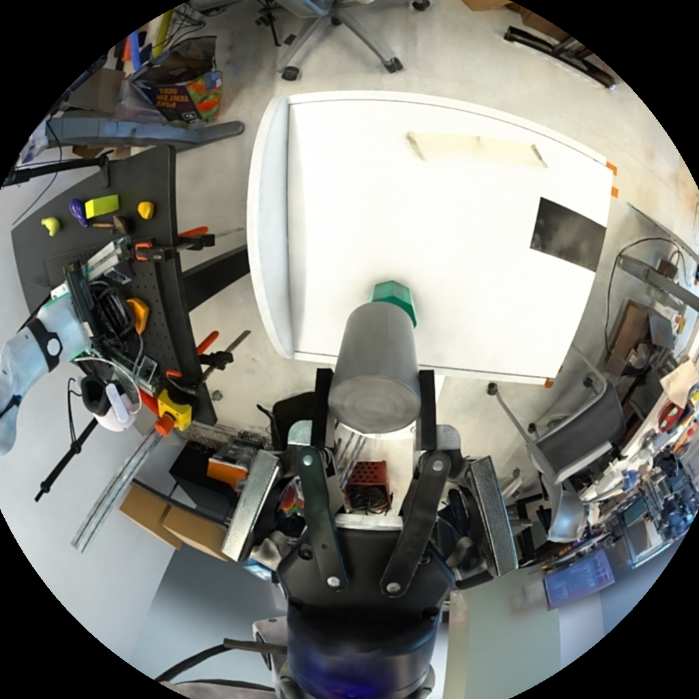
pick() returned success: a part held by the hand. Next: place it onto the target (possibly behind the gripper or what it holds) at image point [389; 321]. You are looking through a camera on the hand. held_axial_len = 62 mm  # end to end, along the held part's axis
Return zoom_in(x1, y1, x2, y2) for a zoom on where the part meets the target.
zoom_in(260, 230, 490, 460)
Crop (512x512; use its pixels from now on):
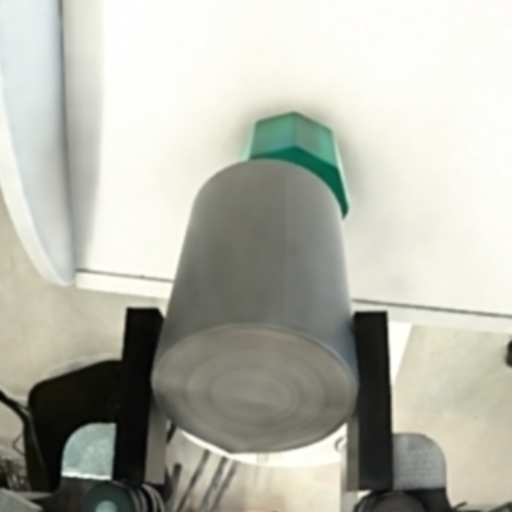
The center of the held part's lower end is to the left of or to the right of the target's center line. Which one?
Left
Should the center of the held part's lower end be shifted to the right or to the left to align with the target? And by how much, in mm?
Right, 7 mm
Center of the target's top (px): (288, 204)
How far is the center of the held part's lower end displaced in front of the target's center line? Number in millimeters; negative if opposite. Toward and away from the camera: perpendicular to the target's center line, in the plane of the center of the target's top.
8
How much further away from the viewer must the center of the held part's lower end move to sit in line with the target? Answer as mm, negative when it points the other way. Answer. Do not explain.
8
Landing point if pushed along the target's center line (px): (270, 180)
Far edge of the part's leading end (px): (262, 280)
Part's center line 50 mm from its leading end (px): (257, 356)
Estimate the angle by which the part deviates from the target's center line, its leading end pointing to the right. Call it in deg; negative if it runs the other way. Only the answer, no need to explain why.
-1
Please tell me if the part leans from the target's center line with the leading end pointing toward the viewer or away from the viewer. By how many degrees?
Toward, 8°
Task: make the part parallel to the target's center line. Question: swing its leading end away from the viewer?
Yes
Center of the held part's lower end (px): (265, 223)
